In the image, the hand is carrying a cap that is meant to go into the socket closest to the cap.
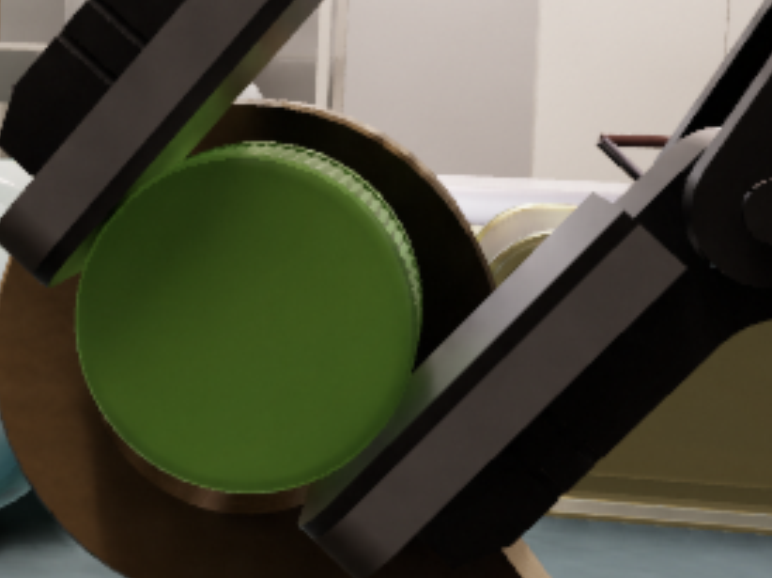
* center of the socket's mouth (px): [241, 360]
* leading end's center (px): [259, 301]
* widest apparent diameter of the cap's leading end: 320 px
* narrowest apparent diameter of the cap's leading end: 313 px
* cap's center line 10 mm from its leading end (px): [248, 317]
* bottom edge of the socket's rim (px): [240, 514]
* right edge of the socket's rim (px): [400, 364]
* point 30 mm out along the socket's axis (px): [199, 419]
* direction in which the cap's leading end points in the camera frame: [0.17, -0.10, 0.98]
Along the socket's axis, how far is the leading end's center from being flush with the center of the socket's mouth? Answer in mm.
Can't tell exactly from nearly end-on: roughly 3 to 19 mm. A side view would settle it.
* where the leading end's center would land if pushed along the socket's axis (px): [265, 294]
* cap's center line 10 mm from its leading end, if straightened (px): [248, 315]
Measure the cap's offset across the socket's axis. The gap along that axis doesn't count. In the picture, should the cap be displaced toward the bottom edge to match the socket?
Yes
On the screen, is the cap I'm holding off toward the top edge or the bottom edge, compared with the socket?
top
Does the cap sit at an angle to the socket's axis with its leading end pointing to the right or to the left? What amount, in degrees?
0°
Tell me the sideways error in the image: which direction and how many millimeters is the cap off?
Right, 2.3 mm
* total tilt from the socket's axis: 1°
